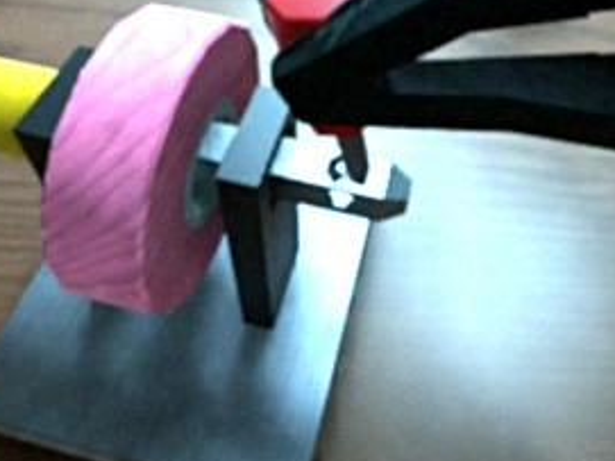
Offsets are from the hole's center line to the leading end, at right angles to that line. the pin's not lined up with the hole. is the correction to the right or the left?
to the left
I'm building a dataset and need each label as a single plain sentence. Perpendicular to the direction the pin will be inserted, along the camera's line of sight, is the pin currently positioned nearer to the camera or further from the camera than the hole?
It is positioned nearer to the camera.
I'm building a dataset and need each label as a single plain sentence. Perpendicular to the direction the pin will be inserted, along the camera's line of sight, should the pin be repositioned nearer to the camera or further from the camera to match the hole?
It should be repositioned further from the camera.
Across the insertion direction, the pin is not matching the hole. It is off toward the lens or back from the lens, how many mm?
Toward the lens, 8.0 mm.
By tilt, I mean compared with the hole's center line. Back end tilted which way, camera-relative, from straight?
Toward the camera.
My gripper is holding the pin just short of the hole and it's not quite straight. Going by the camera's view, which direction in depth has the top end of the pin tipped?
Toward the camera
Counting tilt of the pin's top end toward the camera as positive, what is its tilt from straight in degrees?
2°
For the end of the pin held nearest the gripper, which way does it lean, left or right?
left
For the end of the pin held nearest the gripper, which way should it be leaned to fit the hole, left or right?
right
